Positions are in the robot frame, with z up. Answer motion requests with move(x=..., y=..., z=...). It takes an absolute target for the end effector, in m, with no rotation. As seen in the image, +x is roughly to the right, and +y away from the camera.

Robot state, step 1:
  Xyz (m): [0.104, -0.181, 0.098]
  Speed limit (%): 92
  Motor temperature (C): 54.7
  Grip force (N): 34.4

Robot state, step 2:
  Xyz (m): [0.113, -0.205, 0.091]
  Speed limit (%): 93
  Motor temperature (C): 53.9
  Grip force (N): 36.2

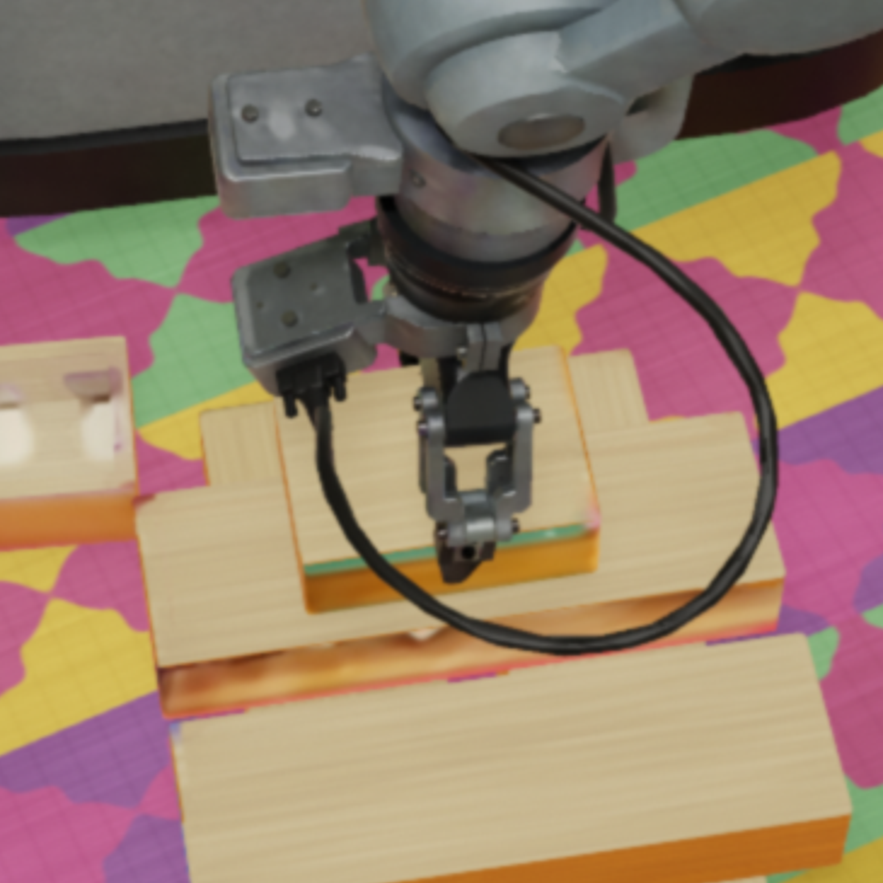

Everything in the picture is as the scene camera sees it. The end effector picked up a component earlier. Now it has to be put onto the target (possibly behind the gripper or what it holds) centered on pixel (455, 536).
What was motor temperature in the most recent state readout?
53.9 C

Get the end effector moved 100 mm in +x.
move(x=0.213, y=-0.205, z=0.091)

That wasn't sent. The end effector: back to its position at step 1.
move(x=0.104, y=-0.181, z=0.098)

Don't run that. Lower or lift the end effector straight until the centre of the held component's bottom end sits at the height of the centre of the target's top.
move(x=0.113, y=-0.205, z=0.085)
